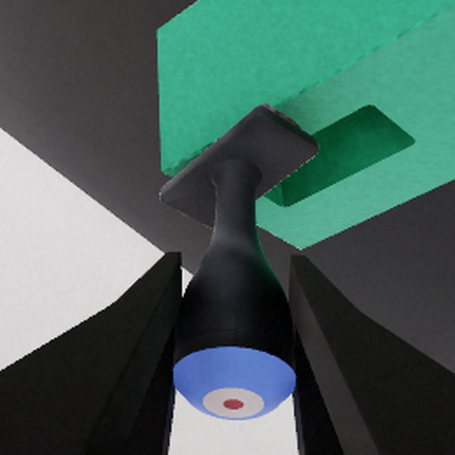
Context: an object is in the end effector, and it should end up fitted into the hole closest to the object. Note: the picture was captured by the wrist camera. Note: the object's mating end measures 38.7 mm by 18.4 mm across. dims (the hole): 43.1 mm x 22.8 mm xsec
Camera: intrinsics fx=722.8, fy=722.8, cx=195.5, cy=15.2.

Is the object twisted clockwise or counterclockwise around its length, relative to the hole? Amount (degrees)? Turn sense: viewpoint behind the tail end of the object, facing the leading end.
counterclockwise, 11°

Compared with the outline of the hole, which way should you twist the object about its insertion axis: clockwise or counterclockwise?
Twist it clockwise.

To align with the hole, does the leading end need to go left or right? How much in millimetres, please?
right, 21.1 mm

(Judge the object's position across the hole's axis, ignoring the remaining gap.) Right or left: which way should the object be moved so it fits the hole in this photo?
right

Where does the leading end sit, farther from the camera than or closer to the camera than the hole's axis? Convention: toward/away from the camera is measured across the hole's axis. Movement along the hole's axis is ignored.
closer

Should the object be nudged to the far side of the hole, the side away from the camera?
Yes

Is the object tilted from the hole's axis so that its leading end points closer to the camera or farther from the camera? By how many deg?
farther, 9°

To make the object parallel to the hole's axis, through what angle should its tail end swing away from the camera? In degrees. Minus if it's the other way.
9

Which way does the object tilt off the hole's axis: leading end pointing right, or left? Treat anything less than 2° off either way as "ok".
right

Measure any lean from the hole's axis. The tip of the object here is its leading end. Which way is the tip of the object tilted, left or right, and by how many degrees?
Right, 5 degrees

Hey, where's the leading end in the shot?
(236, 149)

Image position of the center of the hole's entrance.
(323, 160)

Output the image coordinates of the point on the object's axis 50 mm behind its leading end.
(234, 347)

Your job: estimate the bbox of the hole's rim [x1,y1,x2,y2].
[232, 102, 418, 208]

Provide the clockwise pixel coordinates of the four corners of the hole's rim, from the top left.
(232, 177), (370, 102), (418, 142), (284, 208)

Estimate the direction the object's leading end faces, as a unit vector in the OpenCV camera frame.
[0.06, -0.59, 0.80]

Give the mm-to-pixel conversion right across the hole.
3.9

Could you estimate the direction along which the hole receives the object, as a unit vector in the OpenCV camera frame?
[-0.06, -0.69, 0.72]

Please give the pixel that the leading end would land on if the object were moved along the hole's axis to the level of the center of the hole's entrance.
(235, 136)

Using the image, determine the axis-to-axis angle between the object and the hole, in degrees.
10°

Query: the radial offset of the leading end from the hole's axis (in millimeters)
26.5 mm
